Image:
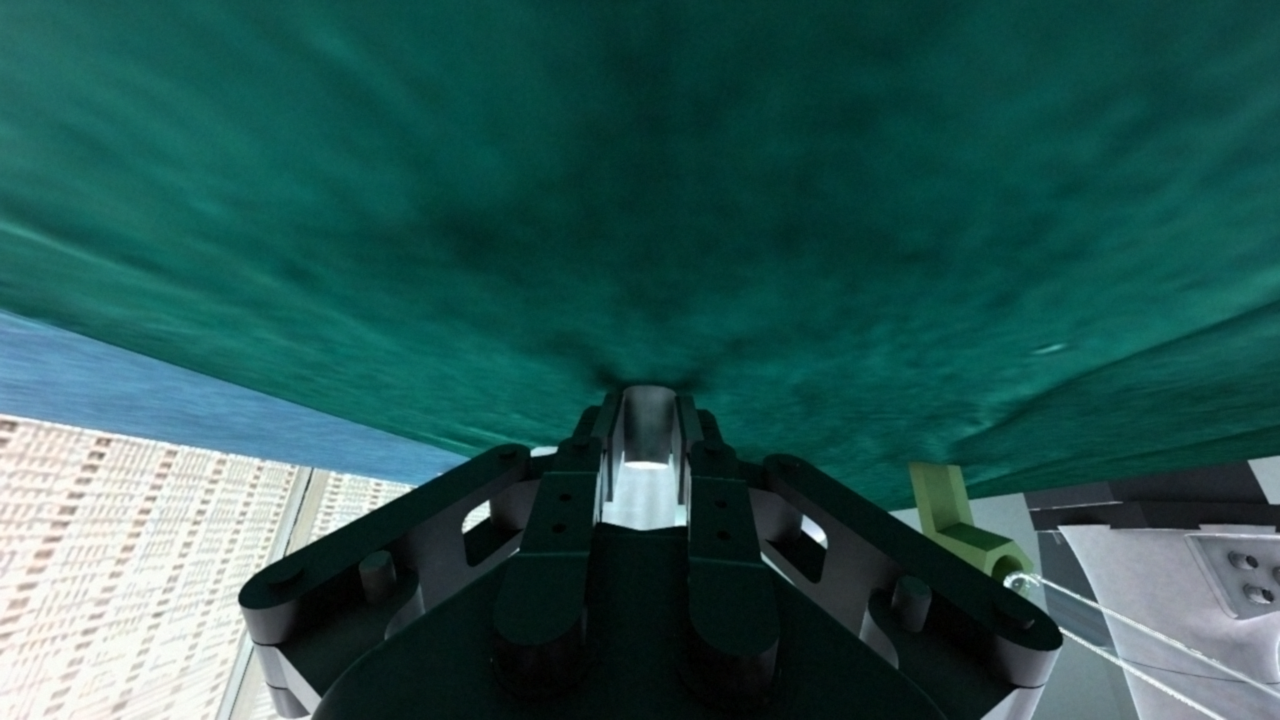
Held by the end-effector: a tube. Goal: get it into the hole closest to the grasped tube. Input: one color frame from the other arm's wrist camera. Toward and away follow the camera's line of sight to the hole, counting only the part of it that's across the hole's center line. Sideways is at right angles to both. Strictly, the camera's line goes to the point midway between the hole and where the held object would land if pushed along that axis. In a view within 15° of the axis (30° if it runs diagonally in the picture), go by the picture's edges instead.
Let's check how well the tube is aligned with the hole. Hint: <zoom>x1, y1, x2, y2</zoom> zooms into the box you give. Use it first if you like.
<zoom>950, 450, 1220, 720</zoom>
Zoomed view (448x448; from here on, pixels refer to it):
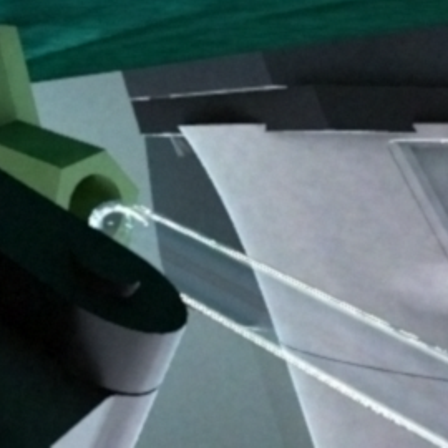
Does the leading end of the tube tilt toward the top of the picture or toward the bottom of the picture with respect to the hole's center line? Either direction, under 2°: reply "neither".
Up
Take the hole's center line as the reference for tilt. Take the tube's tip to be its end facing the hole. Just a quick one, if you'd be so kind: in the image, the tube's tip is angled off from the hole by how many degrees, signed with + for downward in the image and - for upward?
-5°
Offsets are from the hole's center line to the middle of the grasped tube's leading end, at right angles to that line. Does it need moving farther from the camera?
Yes.
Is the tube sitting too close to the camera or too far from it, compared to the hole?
Too close
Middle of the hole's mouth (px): (95, 209)
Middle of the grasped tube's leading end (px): (99, 219)
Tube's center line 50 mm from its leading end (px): (315, 331)
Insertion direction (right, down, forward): [-0.22, 0.05, 0.97]
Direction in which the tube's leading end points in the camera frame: [-0.16, -0.01, 0.99]
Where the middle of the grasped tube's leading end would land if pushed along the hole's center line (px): (63, 203)
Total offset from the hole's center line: 13.6 mm
